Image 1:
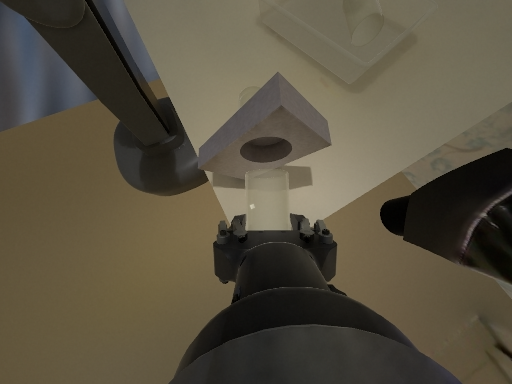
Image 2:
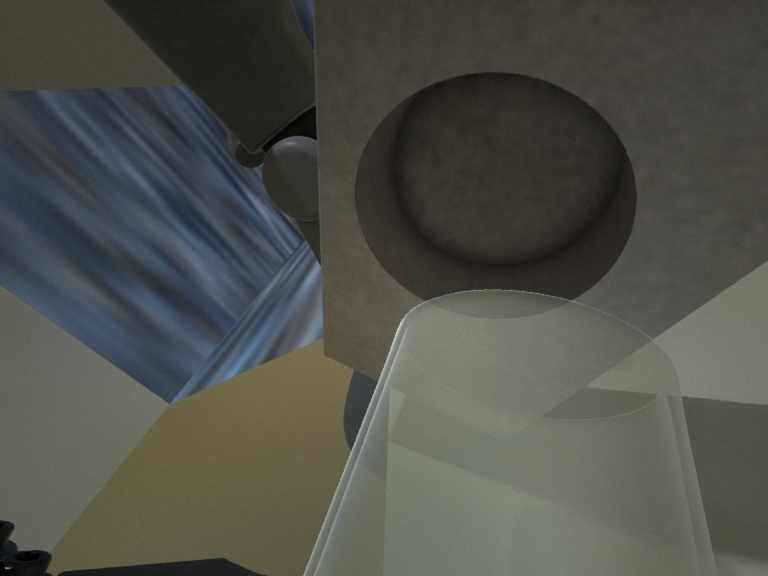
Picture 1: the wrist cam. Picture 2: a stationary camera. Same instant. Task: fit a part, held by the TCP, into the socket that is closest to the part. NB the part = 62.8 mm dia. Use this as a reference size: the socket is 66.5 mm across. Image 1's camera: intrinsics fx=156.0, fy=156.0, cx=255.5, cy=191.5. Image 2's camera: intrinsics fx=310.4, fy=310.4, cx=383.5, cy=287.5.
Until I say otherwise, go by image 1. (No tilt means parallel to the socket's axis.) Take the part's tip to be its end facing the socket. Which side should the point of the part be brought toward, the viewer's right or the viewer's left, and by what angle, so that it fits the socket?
The viewer's left, 2°
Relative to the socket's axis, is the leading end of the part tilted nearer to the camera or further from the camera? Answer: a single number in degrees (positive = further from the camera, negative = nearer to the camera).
-7
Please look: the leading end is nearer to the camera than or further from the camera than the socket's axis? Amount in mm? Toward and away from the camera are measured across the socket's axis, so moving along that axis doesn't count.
Further, 33.2 mm
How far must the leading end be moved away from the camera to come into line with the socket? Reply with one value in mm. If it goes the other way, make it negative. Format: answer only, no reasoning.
-33.2
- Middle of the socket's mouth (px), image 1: [265, 151]
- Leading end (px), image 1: [266, 174]
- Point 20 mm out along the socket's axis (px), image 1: [266, 166]
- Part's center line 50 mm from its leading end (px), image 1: [267, 208]
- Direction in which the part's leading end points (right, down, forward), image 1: [-0.02, -0.99, 0.11]
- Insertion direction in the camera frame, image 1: [-0.04, -0.97, 0.24]
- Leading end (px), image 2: [512, 367]
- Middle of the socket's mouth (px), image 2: [470, 227]
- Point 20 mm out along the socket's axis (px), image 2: [450, 276]
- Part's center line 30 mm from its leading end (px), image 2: [496, 497]
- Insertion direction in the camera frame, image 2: [0.40, -0.65, 0.64]
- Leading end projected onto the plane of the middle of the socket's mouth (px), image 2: [520, 317]
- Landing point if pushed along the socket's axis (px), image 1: [265, 162]
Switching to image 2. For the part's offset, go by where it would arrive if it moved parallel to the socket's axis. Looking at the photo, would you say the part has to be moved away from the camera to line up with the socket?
No
